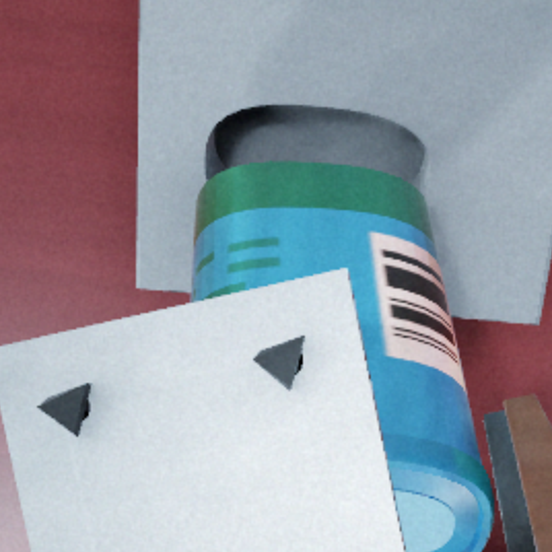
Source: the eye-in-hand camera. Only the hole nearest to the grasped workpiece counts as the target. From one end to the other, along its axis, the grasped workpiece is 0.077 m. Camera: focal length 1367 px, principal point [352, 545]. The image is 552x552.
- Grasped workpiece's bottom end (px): [312, 221]
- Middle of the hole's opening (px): [317, 169]
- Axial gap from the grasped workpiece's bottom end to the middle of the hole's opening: 19.7 mm
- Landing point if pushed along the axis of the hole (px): [316, 184]
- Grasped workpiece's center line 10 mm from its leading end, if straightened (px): [310, 241]
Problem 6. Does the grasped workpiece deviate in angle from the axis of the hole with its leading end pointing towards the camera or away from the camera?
Towards
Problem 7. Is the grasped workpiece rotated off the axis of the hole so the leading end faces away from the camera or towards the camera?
Towards
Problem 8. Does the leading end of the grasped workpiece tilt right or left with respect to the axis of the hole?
Left
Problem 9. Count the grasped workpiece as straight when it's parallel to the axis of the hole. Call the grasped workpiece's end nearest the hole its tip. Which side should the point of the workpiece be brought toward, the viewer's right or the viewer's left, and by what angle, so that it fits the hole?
The viewer's right, 5°
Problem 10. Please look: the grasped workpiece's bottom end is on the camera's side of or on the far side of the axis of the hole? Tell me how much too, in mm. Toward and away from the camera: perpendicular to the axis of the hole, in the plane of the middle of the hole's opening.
2.7 mm to the far side
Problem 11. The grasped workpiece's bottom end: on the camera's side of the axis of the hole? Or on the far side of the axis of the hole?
Far side
